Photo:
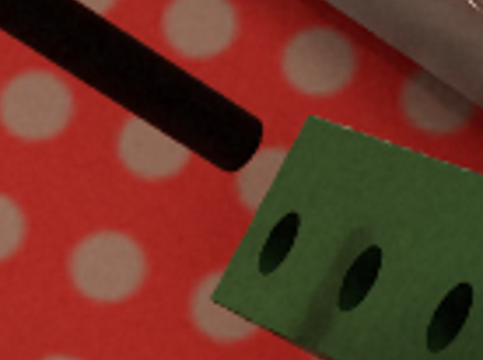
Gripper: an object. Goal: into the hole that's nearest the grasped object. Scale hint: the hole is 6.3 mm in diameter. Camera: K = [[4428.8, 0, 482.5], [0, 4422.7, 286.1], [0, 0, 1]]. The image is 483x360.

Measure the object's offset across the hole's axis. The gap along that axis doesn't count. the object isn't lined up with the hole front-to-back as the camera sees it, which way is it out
back, away from the camera
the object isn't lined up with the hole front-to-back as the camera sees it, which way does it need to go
forward, toward the camera
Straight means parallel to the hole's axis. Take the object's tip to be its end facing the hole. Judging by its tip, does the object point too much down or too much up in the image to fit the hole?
down
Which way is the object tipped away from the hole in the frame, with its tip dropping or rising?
dropping
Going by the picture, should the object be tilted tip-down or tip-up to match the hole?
tip-up
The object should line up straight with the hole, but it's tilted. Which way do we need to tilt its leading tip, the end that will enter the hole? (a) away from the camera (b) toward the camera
b
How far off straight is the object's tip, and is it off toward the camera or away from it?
8°, away from the camera
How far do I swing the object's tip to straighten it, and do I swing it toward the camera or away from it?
8°, toward the camera
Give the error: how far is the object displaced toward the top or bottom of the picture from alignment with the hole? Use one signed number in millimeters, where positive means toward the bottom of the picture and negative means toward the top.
-5 mm
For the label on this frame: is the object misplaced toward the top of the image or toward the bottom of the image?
Top
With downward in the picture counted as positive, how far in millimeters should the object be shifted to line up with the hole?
+5 mm
